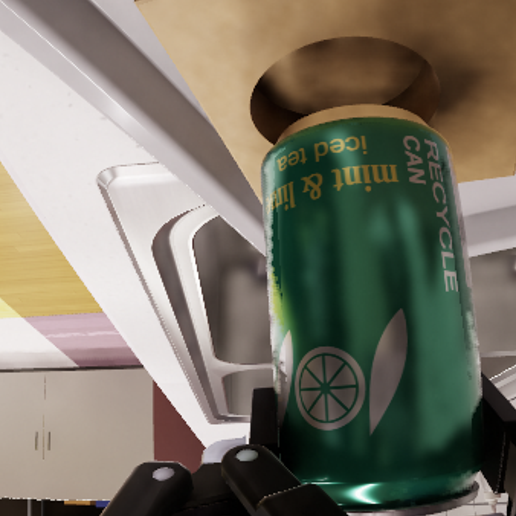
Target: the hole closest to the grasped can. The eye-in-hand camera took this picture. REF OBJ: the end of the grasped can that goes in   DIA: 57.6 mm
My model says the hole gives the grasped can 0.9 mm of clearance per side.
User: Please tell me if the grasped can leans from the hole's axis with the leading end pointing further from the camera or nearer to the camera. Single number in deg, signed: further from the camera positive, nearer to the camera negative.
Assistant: -11
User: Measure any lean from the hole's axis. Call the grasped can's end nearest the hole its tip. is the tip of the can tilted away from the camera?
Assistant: no
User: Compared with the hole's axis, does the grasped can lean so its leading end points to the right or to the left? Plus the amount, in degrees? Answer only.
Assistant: 2° right
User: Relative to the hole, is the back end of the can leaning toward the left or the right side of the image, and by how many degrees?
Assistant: Toward the left side, 2 degrees
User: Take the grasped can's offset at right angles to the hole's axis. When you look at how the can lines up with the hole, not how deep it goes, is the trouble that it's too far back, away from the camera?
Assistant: Yes
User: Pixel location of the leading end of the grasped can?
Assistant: (353, 140)
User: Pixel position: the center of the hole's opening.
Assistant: (346, 105)
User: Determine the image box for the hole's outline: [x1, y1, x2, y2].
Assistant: [249, 36, 440, 159]
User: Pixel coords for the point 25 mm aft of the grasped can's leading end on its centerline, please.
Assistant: (362, 217)
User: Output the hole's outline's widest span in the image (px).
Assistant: 192
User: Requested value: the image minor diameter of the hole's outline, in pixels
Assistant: 121
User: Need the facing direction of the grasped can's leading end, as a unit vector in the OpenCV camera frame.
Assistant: [-0.06, -0.99, 0.11]
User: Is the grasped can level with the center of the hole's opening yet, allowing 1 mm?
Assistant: No
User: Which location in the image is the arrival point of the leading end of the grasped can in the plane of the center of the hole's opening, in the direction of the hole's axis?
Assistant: (348, 111)
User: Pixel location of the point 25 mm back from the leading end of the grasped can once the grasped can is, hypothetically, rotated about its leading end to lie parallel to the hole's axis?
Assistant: (364, 210)
